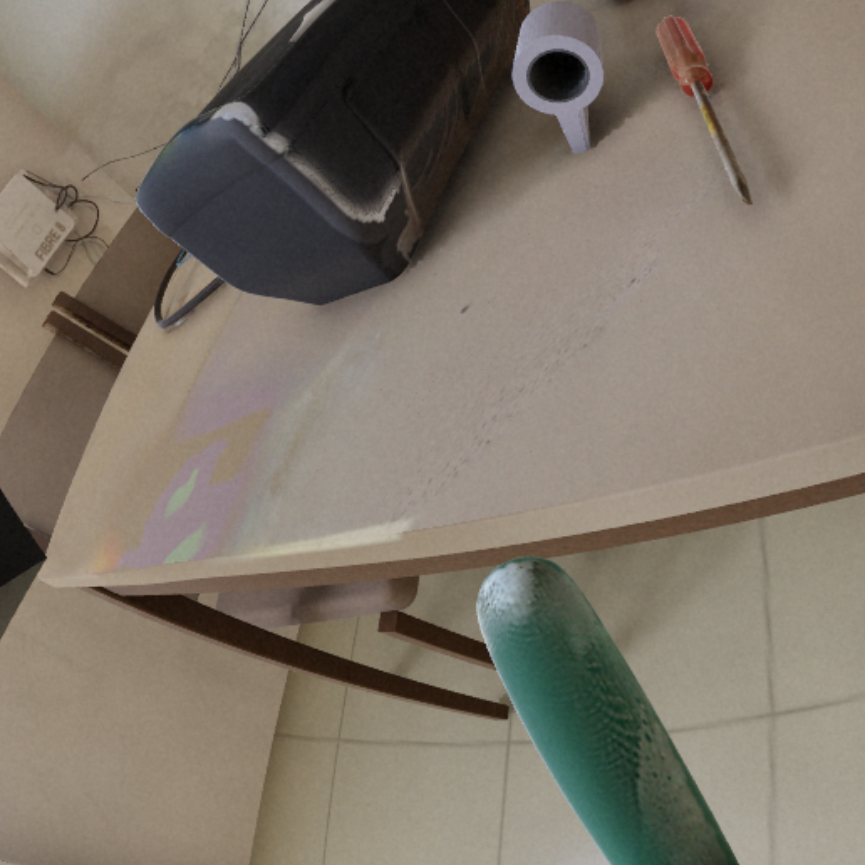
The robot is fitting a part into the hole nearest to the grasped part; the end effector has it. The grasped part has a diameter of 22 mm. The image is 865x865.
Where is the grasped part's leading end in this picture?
(507, 565)
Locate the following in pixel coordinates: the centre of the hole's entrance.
(558, 76)
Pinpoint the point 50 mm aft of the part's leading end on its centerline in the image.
(634, 790)
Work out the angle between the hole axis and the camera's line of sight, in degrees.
25°
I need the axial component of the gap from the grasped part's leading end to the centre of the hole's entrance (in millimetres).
220.9 mm
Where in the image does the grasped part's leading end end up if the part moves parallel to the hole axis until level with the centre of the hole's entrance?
(543, 64)
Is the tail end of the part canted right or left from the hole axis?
right
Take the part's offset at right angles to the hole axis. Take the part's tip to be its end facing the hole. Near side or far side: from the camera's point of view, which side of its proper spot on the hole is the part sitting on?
Near side
